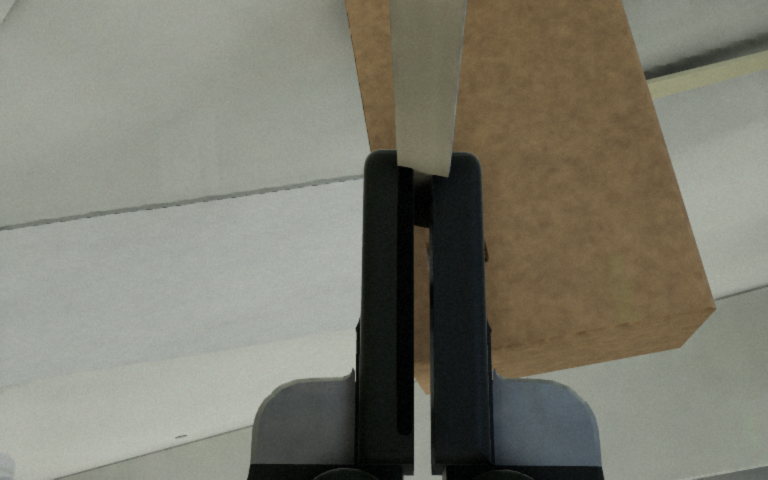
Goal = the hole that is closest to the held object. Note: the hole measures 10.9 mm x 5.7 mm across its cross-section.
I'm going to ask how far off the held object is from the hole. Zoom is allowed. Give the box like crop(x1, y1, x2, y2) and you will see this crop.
crop(320, 150, 570, 400)
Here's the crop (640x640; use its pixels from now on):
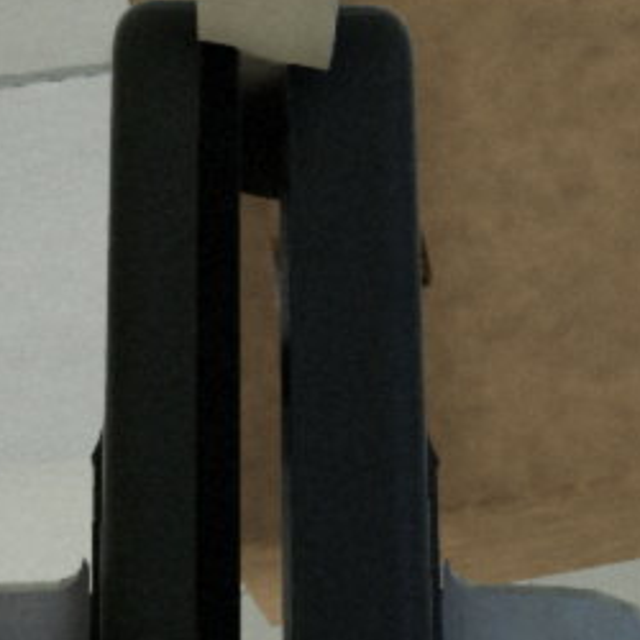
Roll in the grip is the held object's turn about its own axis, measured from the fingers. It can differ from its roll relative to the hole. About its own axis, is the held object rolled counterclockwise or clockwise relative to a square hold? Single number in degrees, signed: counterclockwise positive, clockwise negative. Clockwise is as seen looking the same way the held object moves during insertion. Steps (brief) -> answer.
Across its leading end, its midline runs from [215, 178] to [308, 196]
Square in the fingers, that would run from [214, 187] to [309, 187]
So it's rolled about 12° clockwise
=> -12
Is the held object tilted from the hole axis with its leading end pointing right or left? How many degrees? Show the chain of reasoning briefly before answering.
Leading end at [262, 187]
20 mm back along its center line: [265, 52]
If it were straight, that would be at [220, 51]
The difference has a component of 43.9 px right
At about 20.11 px/mm, that's 43.9 / 20.11 = 2.2 mm
Its back end leans asin(2.2 / 20) = 6° that way, so its leading end points left
=> 6 degrees left
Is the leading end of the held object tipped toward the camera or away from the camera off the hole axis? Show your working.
If it were straight, the held object would be seen about 21° from end-on
It's seen about 20° from end-on
Its back end leans 21 - 20 = 1° toward the camera, so its leading end points away from the camera
=> Away
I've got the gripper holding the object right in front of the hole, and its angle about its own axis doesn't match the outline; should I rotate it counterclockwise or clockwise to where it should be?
Rotate it 22° counterclockwise.
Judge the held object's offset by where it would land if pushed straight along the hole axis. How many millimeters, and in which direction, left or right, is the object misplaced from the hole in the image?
4.1 mm, left
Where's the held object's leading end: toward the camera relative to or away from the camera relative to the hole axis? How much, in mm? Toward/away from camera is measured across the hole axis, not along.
2.1 mm toward
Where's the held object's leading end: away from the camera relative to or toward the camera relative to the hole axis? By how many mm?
2.1 mm toward
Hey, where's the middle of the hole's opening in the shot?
[347, 261]
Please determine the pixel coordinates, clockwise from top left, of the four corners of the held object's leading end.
[218, 167], [311, 186], [306, 207], [213, 189]
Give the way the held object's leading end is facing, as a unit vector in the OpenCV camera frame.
[0.03, 0.32, 0.95]
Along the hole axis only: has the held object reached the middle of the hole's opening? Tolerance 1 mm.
No
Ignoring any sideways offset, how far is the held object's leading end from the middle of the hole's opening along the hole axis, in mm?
23.6 mm
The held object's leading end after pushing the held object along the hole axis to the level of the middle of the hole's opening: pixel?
[297, 303]
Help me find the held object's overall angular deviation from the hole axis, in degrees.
7
